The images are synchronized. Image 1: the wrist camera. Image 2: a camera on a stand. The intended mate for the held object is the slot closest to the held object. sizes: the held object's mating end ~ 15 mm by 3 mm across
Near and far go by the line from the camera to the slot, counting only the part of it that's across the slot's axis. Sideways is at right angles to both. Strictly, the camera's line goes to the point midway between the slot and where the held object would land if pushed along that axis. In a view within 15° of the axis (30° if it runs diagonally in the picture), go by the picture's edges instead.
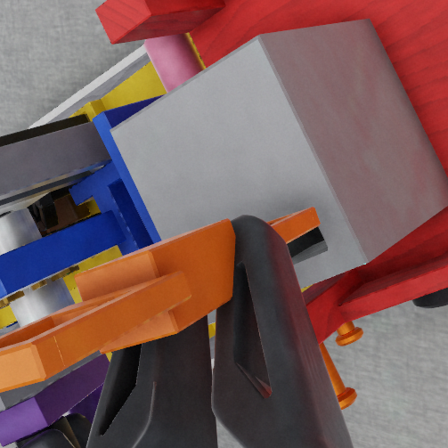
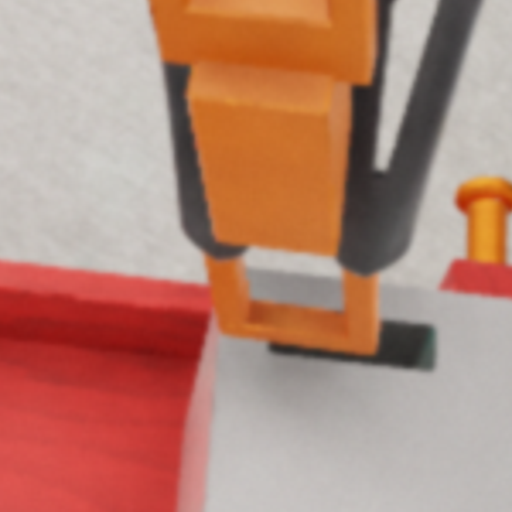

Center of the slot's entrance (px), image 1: [280, 253]
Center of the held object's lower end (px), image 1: [273, 229]
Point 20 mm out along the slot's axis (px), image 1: [216, 290]
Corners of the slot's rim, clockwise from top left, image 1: [235, 256], [315, 220], [329, 250], [248, 283]
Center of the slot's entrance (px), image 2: [352, 339]
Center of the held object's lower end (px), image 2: [299, 332]
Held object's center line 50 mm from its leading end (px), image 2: [264, 28]
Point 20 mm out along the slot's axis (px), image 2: [392, 248]
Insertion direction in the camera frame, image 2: [-0.14, 0.36, 0.92]
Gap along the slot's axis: 9.2 mm
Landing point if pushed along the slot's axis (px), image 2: [285, 370]
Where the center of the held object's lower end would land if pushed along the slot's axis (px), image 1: [300, 215]
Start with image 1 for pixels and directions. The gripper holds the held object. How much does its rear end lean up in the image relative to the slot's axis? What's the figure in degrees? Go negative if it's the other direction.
0
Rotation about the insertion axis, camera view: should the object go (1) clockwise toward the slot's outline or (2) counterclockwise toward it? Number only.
2
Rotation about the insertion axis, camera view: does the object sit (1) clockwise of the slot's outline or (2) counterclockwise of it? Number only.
1
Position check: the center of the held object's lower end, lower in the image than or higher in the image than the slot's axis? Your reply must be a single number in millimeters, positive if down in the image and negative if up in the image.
-3.8
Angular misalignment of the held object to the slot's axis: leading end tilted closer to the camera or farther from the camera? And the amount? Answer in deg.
Farther, 11°
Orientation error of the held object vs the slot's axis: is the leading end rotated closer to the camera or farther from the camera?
Farther
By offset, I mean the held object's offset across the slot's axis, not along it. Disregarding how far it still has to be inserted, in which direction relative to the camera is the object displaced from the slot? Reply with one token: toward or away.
toward
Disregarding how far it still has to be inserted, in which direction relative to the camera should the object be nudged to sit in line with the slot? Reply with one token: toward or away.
away
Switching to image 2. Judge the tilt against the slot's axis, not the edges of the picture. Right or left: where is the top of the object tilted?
left
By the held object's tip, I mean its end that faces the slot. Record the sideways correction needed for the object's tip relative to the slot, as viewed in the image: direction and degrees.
Left, 11°
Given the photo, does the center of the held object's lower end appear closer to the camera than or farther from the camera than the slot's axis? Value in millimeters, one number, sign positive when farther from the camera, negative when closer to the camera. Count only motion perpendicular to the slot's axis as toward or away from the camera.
-6.0
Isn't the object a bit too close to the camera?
Yes
